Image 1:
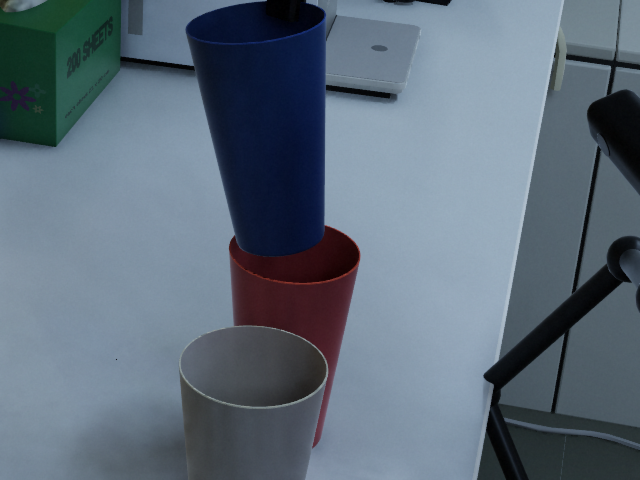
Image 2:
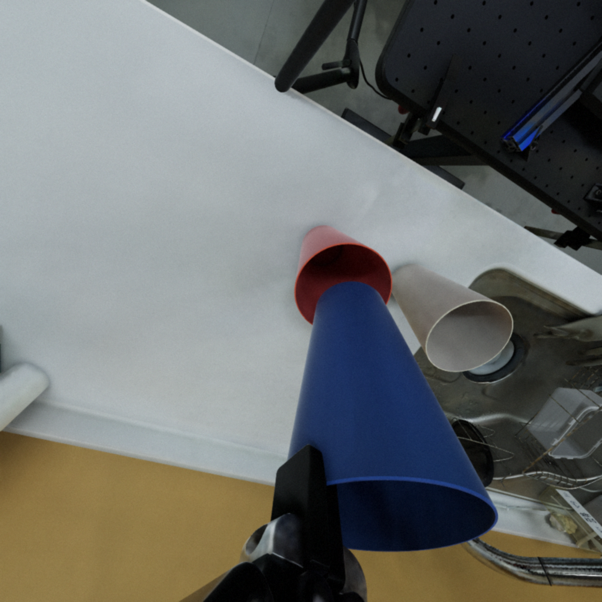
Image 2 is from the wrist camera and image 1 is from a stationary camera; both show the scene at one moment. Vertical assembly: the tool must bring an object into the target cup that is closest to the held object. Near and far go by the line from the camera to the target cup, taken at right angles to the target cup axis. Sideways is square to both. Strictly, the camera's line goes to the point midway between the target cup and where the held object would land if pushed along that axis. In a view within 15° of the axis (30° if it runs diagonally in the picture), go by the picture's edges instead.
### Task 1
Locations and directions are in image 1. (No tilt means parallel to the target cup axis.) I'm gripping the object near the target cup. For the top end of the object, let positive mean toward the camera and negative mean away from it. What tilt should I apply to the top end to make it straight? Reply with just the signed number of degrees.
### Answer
4

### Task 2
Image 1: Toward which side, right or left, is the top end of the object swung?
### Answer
left

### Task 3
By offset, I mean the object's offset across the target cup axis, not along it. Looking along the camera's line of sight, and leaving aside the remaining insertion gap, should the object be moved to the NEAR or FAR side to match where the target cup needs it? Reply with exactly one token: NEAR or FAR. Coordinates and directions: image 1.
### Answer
FAR

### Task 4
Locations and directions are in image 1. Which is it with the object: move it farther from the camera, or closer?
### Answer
Move it farther from the camera, 6.7 mm.

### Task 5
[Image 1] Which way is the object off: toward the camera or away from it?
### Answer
Toward the camera, 6.7 mm.

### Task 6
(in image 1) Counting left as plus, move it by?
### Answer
-10.2 mm

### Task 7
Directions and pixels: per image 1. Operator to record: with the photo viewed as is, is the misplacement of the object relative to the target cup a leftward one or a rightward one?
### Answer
Leftward

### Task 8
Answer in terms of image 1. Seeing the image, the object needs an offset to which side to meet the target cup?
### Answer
The right
